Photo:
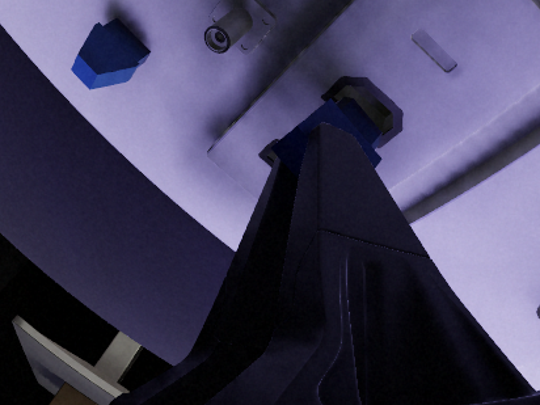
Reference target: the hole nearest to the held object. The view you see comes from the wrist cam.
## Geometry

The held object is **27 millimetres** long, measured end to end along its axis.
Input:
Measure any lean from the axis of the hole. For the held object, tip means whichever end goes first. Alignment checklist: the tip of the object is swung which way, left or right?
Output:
right
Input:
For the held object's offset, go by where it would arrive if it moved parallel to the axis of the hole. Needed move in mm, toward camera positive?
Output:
3 mm
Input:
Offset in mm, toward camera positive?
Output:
-3 mm
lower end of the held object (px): (358, 122)
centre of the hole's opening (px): (366, 109)
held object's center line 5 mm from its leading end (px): (351, 130)
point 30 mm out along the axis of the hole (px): (336, 177)
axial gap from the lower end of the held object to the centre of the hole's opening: 0.3 cm
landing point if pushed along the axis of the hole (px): (361, 116)
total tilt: 12.5 degrees
